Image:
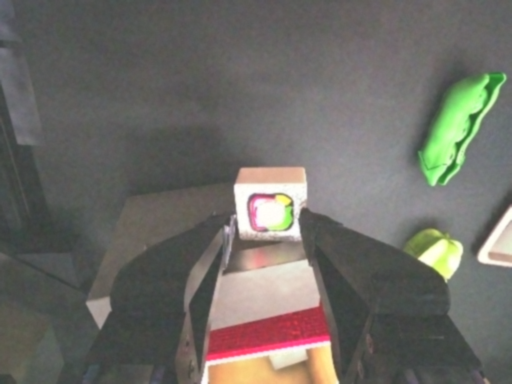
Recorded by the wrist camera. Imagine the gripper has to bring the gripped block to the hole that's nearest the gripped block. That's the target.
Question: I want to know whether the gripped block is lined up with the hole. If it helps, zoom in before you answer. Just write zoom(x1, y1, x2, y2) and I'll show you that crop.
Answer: zoom(160, 110, 360, 310)
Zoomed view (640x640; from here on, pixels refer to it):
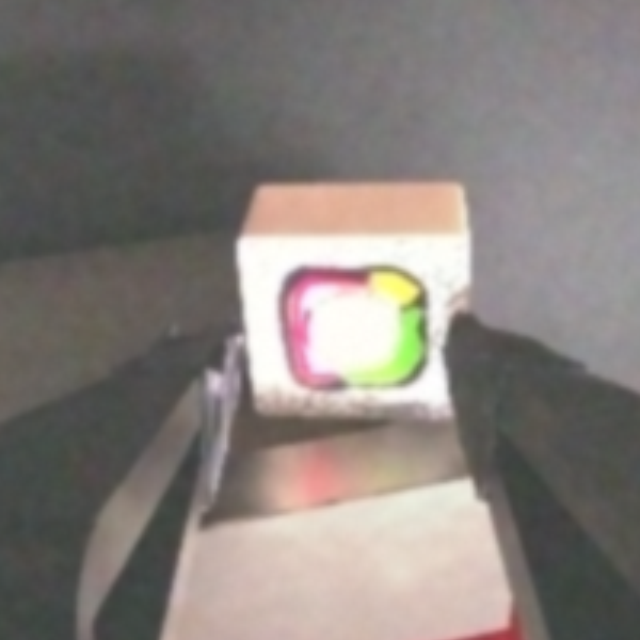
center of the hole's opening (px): [302, 399]
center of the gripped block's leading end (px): [360, 383]
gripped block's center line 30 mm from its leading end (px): [357, 241]
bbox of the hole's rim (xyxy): [192, 347, 421, 460]
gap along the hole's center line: 2 mm
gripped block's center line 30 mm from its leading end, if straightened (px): [355, 243]
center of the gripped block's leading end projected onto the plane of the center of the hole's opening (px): [360, 390]

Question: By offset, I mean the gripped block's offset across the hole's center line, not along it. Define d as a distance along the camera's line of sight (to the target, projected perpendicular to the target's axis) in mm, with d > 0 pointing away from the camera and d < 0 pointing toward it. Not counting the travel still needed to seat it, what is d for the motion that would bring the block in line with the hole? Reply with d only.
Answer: -2

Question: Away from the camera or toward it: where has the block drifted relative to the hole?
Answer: Away from it

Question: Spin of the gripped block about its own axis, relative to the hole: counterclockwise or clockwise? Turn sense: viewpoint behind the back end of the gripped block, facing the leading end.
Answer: clockwise

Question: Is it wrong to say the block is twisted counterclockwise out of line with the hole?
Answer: Yes

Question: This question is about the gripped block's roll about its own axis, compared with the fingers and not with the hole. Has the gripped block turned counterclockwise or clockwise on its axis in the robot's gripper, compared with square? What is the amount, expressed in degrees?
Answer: clockwise, 6°

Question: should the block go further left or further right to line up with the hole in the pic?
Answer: further left

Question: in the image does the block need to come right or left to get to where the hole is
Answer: left
